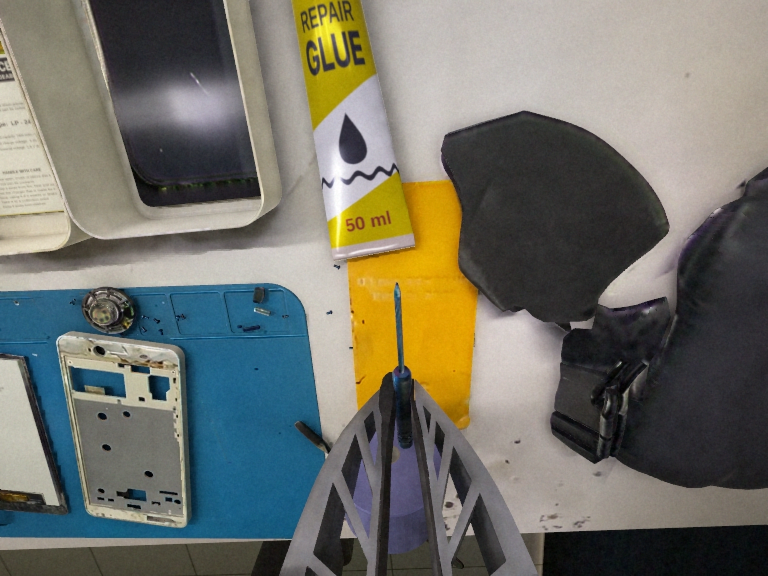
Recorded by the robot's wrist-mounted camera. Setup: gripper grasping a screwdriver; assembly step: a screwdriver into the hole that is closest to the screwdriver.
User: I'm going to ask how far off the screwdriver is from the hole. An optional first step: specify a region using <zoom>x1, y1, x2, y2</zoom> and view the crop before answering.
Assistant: <zoom>350, 380, 480, 510</zoom>
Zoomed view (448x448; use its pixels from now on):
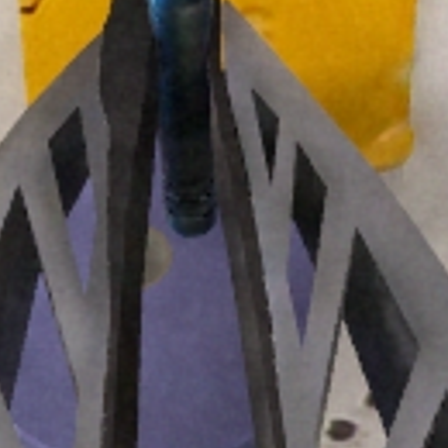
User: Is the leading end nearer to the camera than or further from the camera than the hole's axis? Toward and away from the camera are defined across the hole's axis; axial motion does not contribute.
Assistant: nearer
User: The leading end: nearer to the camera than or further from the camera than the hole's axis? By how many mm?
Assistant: nearer, 4 mm
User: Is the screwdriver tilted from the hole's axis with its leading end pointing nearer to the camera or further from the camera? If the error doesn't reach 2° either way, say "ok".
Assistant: further
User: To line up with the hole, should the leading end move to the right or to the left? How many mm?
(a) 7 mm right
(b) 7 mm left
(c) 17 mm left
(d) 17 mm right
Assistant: b
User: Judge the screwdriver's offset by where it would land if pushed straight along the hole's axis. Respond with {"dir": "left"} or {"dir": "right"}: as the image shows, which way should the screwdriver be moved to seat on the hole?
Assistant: {"dir": "left"}
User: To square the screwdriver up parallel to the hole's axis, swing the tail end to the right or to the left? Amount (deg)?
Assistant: right, 1°
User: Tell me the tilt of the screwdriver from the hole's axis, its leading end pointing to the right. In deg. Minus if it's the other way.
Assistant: 1
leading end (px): [191, 213]
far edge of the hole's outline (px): [136, 227]
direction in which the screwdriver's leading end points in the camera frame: [0.07, 0.77, 0.63]
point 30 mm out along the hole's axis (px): [126, 108]
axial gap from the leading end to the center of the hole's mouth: 15 mm
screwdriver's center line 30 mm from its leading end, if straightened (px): [187, 45]
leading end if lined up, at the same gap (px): [132, 184]
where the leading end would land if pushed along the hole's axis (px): [193, 284]
